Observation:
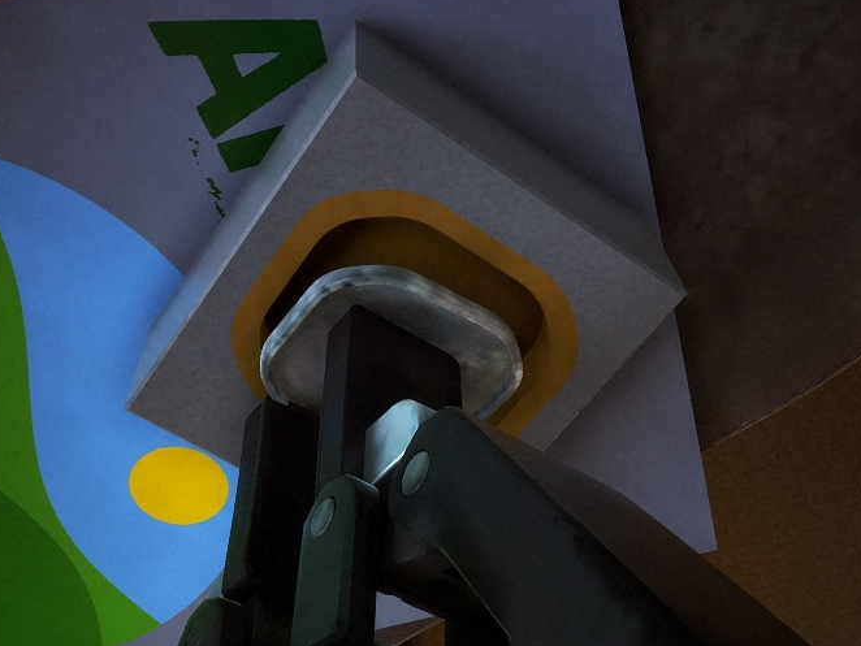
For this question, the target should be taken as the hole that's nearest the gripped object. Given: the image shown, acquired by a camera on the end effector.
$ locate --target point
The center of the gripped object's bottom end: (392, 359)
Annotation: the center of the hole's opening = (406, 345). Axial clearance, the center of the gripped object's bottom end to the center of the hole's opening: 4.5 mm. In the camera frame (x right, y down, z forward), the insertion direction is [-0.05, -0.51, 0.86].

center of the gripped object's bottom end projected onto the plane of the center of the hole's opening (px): (391, 345)

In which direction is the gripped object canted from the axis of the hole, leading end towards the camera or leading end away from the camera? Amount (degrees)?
12.7 degrees towards

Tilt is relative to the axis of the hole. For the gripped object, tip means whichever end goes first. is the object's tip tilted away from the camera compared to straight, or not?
no

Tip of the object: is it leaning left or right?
Left.

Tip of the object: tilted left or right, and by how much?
Left by 1.5°
